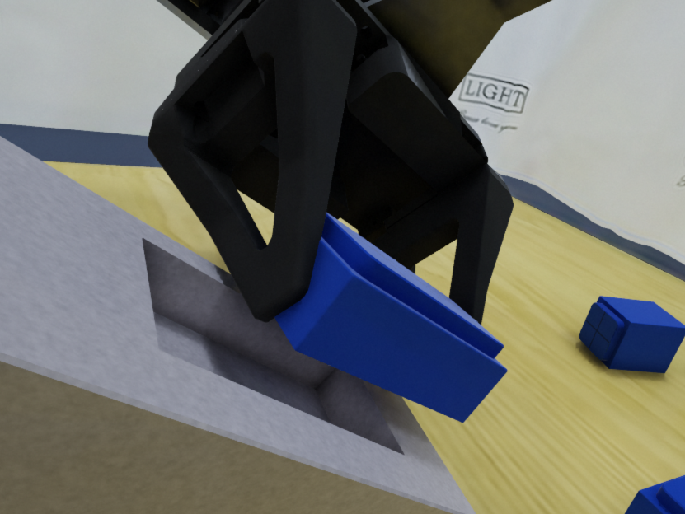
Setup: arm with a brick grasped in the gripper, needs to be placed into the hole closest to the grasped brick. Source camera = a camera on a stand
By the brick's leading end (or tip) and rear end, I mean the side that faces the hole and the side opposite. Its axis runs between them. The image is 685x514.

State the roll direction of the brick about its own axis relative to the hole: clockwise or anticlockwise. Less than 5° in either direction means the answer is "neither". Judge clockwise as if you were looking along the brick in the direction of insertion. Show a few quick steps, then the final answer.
Across its leading end, its midline runs from (336, 321) to (392, 393)
Matched to the hole, that would run from (337, 321) to (392, 393)
So it's rolled about 1° anticlockwise
Answer: neither
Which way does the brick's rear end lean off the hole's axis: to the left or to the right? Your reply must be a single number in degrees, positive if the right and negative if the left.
-6
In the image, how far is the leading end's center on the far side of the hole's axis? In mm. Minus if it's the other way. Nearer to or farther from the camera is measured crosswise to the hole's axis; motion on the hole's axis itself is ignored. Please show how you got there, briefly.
Leading end at (362, 353), hole at (282, 354)
Gap along the axis ≈ 7.7 mm
Pushed straight in, it lands at (342, 374)
Its miss has a component of 28.0 px further from the camera
Scale that way ≈ 1.35 px/mm
Offset = 28.0 / 1.35 = 20.7 mm
Answer: +20.7
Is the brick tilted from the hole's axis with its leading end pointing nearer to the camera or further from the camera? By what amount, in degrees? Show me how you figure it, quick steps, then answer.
If it were straight, the brick would be seen about 76° from end-on
It's seen about 76° from end-on
Its rear end leans 76 - 76 = 0°
Answer: 0°
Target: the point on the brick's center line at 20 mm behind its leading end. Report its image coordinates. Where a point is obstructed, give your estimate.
(410, 294)
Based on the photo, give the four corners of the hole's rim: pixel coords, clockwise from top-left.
(141, 237), (348, 356), (405, 455), (158, 349)
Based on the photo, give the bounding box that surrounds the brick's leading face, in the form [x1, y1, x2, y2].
[247, 275, 463, 423]
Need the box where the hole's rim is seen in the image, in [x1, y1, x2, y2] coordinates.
[141, 237, 405, 455]
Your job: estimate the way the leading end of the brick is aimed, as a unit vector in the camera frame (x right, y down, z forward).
[-0.61, 0.78, 0.13]
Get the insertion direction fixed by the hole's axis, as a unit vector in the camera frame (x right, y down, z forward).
[-0.69, 0.71, 0.16]
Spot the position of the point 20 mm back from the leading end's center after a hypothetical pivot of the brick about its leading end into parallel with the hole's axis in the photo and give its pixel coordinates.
(416, 299)
